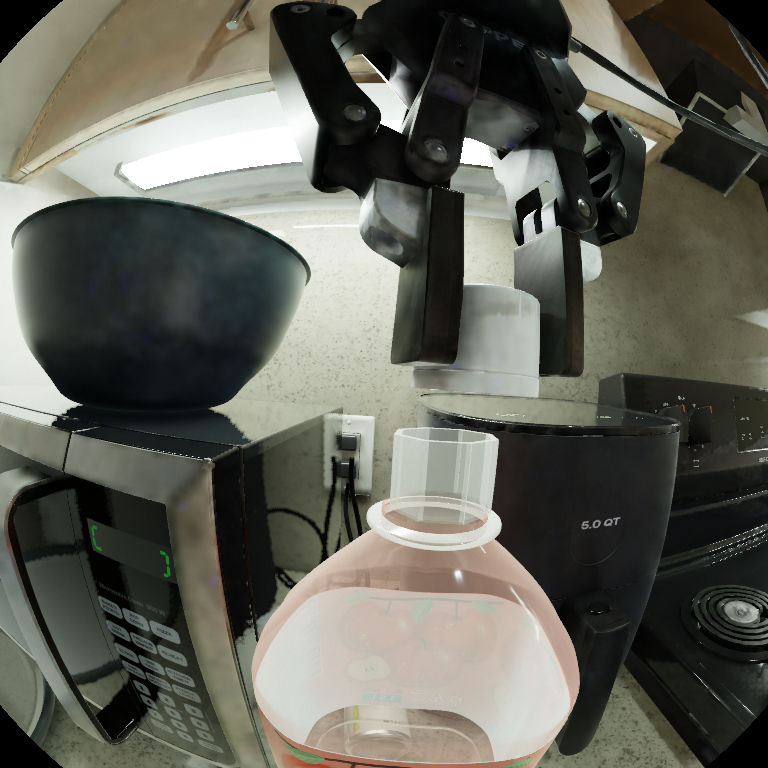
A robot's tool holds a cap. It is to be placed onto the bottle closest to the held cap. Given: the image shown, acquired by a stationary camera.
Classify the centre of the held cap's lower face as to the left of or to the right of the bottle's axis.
Right
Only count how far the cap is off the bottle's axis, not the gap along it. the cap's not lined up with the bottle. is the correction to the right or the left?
to the left
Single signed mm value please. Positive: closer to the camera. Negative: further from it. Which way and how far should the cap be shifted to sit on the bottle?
3.4
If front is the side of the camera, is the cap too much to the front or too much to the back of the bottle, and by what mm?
Too much to the back, 3.4 mm.
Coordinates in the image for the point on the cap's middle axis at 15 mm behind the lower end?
(478, 331)
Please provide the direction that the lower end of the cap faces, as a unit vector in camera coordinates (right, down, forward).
[-0.08, 1.00, 0.01]
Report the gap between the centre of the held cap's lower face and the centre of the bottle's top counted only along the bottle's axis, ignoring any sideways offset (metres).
0.0100 m
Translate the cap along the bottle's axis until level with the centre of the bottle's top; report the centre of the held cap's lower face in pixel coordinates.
(472, 434)
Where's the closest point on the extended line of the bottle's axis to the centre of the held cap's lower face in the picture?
(449, 391)
